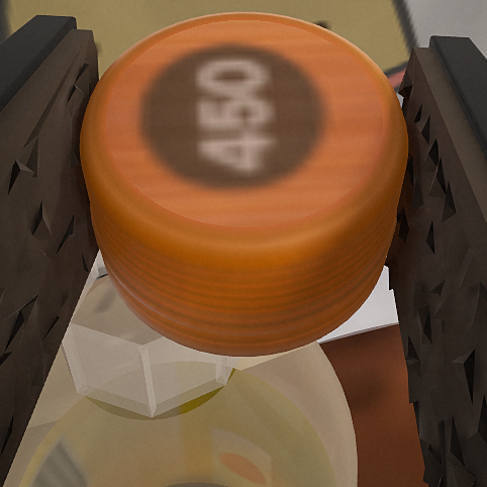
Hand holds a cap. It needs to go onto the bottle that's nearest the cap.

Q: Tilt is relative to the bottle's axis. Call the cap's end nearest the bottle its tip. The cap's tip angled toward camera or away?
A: away

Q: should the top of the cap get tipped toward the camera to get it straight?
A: no

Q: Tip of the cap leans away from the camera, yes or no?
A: Yes

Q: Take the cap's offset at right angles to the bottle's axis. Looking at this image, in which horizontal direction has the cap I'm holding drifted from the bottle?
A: To the right.

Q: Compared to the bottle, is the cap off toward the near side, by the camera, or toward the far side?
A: Toward the near side, 3.9 mm.

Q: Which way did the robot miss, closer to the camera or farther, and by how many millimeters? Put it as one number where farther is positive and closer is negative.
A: -3.9 mm
